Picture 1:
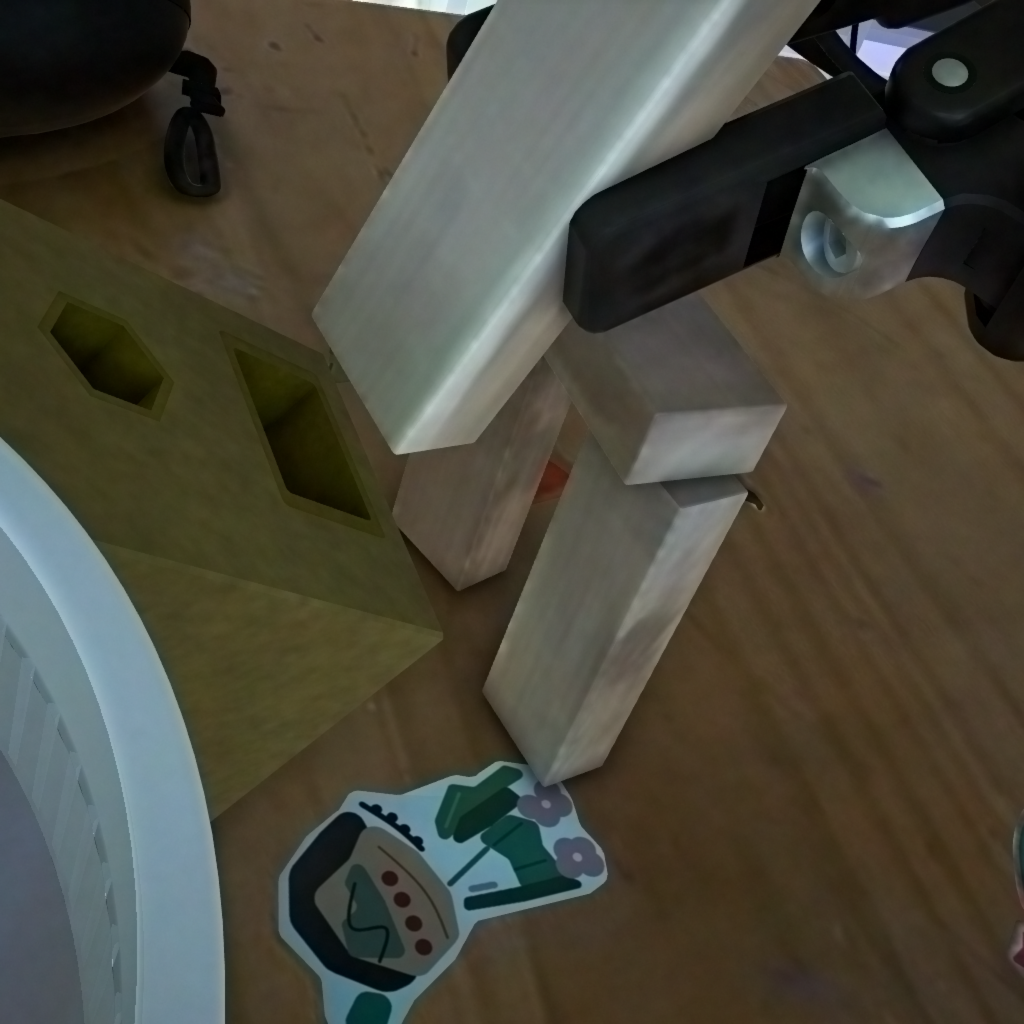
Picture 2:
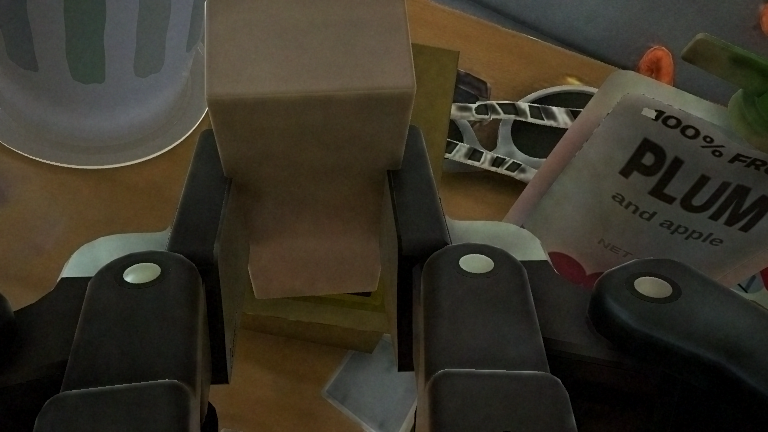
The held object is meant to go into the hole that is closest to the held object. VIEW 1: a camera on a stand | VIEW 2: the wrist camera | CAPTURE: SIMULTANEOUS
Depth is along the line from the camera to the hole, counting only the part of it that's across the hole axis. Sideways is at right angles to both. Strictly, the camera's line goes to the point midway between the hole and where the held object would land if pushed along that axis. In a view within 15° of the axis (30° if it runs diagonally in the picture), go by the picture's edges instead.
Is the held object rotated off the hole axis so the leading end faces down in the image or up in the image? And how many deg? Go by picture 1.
Down, 11 degrees

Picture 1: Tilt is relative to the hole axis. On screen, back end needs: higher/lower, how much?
Lower, 11°

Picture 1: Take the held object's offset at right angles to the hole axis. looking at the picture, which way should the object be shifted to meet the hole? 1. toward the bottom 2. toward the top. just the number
2

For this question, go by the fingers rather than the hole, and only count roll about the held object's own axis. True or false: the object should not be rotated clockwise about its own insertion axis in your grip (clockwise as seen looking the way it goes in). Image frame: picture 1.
False

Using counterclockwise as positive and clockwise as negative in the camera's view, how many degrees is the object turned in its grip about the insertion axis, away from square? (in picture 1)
+2°

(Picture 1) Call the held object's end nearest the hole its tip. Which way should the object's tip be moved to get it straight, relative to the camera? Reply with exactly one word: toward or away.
toward

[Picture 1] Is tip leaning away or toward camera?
away

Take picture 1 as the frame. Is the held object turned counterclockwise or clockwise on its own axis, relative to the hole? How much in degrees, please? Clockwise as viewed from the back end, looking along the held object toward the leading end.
Counterclockwise, 12 degrees

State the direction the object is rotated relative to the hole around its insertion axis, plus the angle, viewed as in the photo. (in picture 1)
counterclockwise, 12°
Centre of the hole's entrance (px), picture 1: (302, 433)
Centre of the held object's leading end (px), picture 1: (392, 380)
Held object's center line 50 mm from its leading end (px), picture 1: (588, 92)
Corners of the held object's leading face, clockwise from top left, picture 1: (308, 314), (390, 309), (475, 444), (393, 457)
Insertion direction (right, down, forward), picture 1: [-0.73, 0.59, 0.35]
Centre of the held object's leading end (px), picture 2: (314, 262)
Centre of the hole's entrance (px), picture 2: (328, 259)
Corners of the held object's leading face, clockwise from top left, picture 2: (253, 233), (371, 226), (377, 292), (255, 300)
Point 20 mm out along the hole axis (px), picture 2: (330, 260)
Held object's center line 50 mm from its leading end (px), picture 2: (311, 144)
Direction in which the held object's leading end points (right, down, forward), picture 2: [-0.07, 0.41, 0.91]
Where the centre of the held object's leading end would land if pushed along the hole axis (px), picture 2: (314, 261)
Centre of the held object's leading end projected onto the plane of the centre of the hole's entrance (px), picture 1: (312, 451)

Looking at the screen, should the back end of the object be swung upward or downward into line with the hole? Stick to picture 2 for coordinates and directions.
downward
